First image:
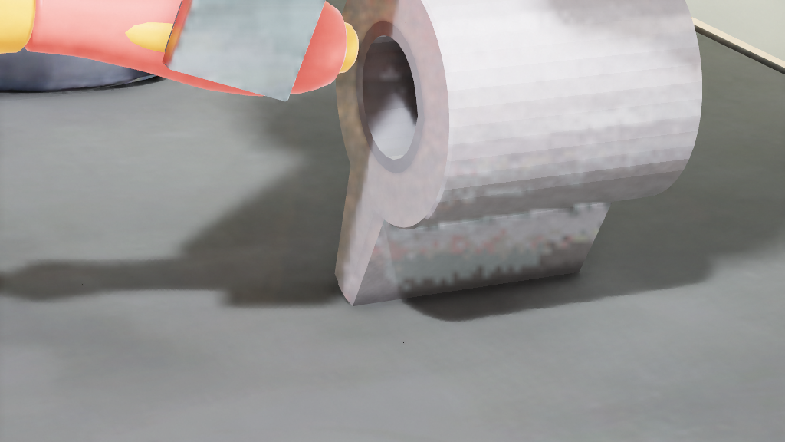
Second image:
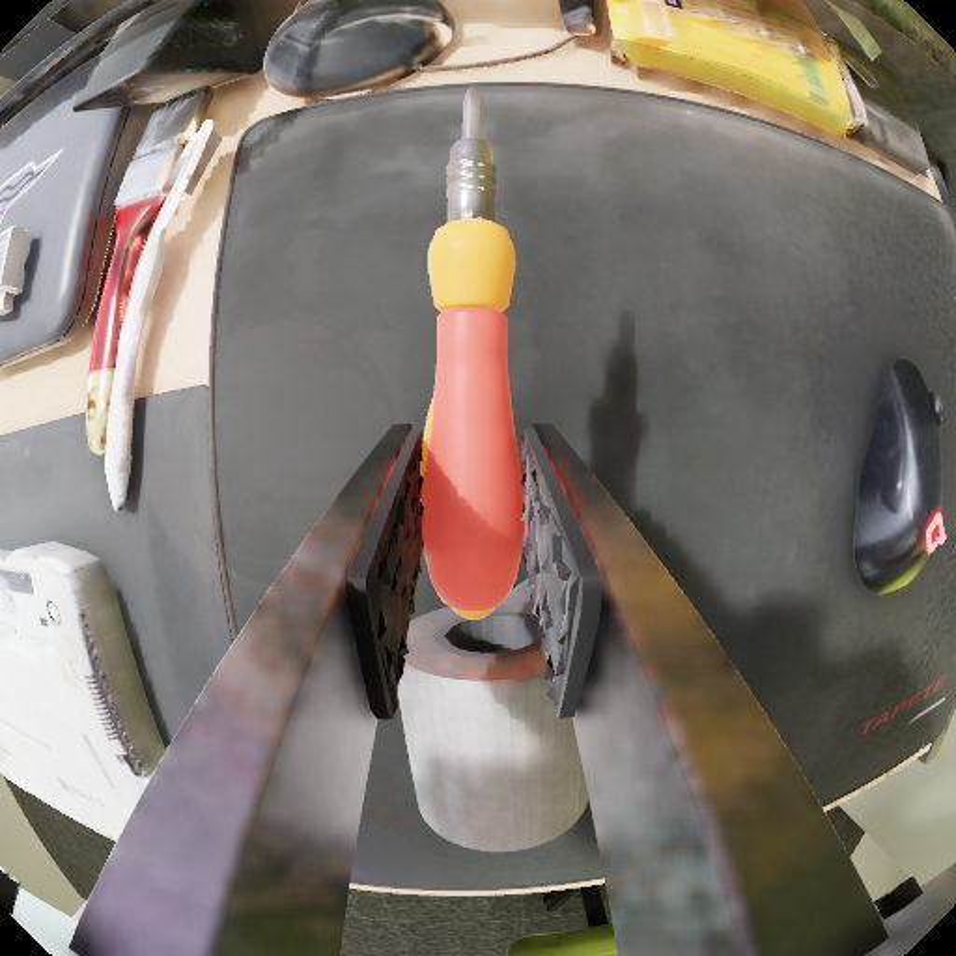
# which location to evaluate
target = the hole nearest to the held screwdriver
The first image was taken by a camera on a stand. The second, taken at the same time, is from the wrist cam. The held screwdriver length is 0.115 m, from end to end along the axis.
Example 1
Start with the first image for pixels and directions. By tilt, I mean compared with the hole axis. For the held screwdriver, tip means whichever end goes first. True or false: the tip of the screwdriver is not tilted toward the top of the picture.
True
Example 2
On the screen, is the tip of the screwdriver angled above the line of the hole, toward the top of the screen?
No
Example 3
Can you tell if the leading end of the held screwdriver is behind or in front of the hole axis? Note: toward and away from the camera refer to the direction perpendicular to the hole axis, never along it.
In front
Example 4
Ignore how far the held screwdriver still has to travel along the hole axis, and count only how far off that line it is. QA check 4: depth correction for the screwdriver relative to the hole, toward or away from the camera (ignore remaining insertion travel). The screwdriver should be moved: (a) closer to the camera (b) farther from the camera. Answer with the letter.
b
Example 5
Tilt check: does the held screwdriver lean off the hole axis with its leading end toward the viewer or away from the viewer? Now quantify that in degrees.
Toward, 0.2°
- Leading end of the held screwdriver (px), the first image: (355, 49)
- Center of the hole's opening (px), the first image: (389, 97)
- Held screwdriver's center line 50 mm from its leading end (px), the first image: (97, 20)
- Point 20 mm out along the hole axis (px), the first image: (293, 108)
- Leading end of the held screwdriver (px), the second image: (473, 614)
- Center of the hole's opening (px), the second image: (493, 632)
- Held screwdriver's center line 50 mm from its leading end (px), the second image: (472, 378)
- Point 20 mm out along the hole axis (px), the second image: (488, 555)
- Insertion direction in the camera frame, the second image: [0.07, 1.00, 0.05]
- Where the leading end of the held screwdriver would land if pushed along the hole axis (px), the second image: (476, 653)
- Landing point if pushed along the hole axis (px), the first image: (401, 44)
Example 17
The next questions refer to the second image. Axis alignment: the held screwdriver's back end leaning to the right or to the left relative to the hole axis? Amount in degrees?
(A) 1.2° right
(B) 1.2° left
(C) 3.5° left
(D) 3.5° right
D
